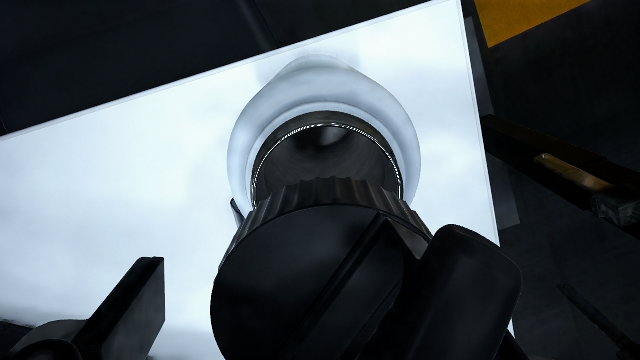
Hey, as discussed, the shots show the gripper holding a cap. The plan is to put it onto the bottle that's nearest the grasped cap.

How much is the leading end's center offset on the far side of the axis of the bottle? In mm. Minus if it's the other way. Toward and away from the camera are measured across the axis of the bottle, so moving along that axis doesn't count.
16.3
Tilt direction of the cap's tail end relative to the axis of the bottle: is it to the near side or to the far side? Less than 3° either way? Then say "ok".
ok
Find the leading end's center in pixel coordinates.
(331, 273)
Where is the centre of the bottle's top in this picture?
(326, 197)
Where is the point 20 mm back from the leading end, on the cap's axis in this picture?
(334, 312)
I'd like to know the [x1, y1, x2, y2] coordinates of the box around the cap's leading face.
[228, 174, 435, 355]
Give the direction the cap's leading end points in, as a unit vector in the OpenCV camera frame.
[-0.01, -0.33, 0.94]
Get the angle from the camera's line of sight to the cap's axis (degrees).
33
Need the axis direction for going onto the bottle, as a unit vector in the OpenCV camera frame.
[-0.02, -0.33, 0.94]
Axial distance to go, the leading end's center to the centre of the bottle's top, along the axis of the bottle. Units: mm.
26.8 mm
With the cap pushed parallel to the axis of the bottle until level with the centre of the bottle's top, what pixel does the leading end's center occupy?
(328, 235)
